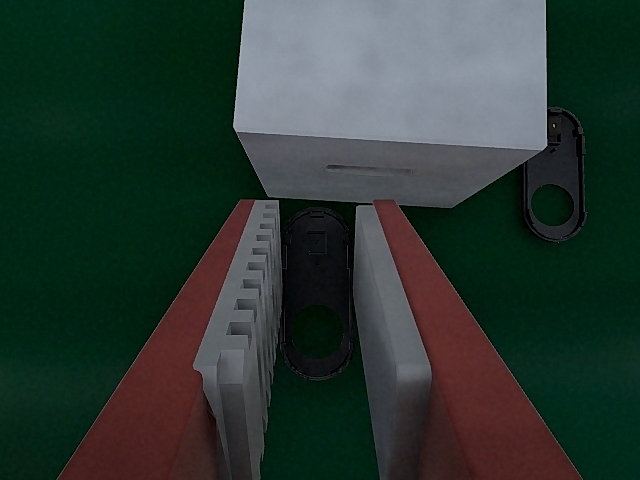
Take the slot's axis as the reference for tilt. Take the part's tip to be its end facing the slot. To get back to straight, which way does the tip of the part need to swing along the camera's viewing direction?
Away from the camera
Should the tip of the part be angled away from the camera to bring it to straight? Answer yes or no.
yes
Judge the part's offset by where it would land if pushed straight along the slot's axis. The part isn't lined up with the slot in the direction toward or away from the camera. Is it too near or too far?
Too far
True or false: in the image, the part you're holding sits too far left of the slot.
True
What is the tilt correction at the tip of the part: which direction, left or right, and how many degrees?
Right, 4°
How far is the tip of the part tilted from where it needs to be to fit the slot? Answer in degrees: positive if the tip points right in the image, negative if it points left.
-4°
